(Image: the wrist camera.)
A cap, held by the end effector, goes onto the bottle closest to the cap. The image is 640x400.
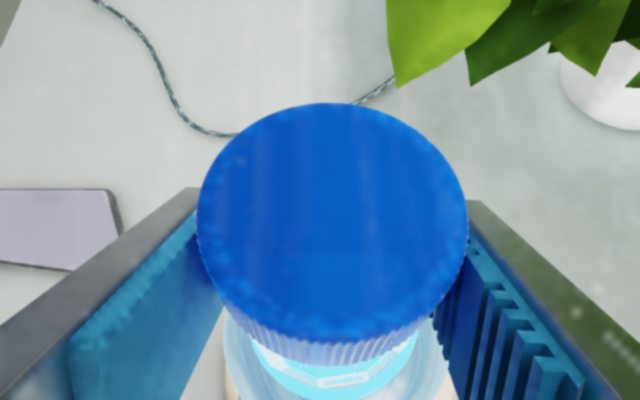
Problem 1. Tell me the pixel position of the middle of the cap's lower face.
(328,254)
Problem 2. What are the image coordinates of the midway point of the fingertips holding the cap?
(329,248)
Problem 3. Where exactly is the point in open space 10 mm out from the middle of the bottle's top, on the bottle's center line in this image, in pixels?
(326,273)
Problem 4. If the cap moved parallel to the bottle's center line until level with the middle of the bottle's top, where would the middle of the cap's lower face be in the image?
(329,262)
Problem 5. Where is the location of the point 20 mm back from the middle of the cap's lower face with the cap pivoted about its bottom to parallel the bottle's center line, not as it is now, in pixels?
(322,212)
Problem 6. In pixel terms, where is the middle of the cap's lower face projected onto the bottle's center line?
(327,280)
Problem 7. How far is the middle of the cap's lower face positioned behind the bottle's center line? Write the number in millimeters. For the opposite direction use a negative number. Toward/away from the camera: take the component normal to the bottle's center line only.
+4.9
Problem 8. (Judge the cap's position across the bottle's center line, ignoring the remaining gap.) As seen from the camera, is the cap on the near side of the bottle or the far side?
far
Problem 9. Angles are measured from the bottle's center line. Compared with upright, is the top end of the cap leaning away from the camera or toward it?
away
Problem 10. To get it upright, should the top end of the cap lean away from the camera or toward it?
toward
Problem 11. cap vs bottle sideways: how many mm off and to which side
0.9 mm, right
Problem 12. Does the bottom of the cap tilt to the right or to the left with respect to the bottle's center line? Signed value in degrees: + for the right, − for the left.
-5
